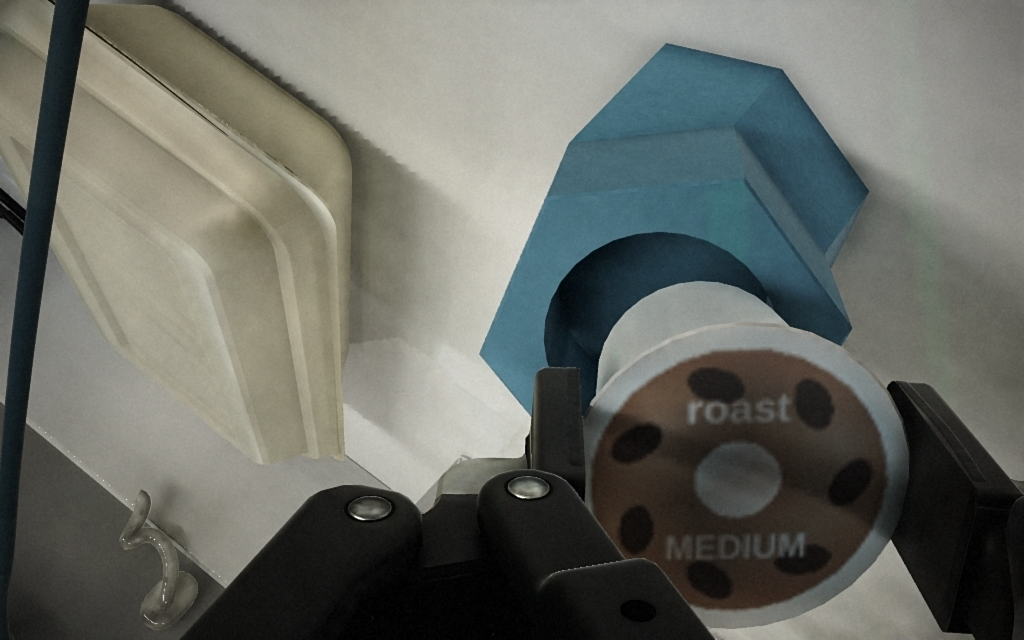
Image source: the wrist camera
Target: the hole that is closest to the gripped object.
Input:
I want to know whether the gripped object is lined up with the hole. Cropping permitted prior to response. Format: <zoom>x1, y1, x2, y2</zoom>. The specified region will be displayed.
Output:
<zoom>470, 110, 980, 620</zoom>
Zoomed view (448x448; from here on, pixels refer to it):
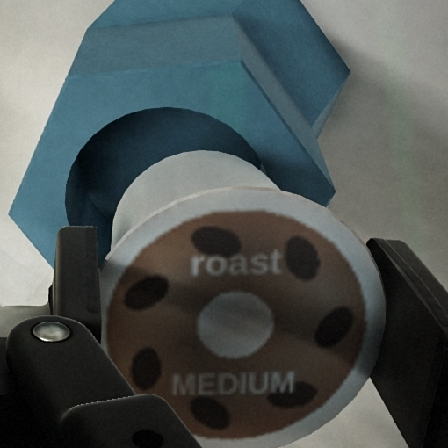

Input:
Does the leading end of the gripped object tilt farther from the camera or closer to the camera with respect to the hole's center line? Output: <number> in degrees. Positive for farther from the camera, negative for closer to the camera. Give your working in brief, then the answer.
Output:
Leading end at (197, 230)
30 mm back along its center line: (220, 292)
If it were straight, that would be at (199, 301)
The difference has a component of 8.9 px closer to the camera
At about 4.69 px/mm, that's 8.9 / 4.69 = 1.9 mm
Its tail end leans asin(1.9 / 30) = 4° that way, so its leading end points farther from the camera
Answer: 4

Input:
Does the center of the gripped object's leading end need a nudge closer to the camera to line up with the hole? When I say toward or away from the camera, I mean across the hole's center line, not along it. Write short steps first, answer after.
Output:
Leading end at (197, 230), hole at (166, 204)
Gap along the axis ≈ 3.8 mm
Pushed straight in, it lands at (197, 222)
Its miss has a component of 17.3 px farther from the camera
Scale that way ≈ 4.13 px/mm
Offset = 17.3 / 4.13 = 4.2 mm
Answer: Yes

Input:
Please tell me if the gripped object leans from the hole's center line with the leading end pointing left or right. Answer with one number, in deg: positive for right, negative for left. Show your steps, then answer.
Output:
Leading end at (197, 230)
30 mm back along its center line: (220, 292)
If it were straight, that would be at (199, 301)
The difference has a component of 21.2 px right
At about 5.5 px/mm, that's 21.2 / 5.5 = 3.9 mm
Its tail end leans asin(3.9 / 30) = 7° that way, so its leading end points left
Answer: -7

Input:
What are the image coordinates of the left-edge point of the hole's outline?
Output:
(64, 203)

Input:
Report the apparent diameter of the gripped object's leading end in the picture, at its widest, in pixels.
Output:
172

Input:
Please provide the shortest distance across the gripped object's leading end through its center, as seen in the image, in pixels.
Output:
156

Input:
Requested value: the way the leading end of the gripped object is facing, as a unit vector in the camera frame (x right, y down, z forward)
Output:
[0.02, -0.34, 0.94]
